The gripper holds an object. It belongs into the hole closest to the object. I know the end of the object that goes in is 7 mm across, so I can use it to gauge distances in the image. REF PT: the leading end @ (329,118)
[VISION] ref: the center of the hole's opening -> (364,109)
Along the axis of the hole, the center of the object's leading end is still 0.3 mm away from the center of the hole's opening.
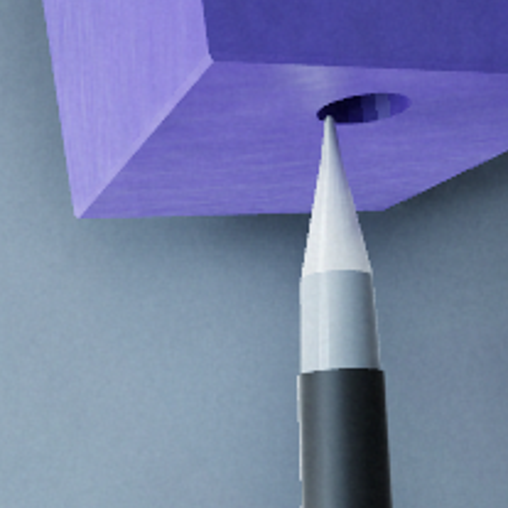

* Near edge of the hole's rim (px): (363,94)
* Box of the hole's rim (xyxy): [316, 92, 411, 124]
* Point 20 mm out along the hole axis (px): (387,325)
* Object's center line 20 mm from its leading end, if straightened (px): (354,333)
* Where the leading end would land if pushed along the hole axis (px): (329,114)
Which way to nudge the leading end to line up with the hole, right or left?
Right
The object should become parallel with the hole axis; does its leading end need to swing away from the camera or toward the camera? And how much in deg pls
Toward, 6.1 degrees
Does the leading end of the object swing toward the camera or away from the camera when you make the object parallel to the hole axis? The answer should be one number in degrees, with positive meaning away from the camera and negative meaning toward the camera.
-6.1
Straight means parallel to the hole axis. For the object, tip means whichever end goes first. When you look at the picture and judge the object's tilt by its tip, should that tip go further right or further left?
The tip should go further left.
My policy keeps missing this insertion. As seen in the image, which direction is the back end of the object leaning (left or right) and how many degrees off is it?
Left, 3.9 degrees
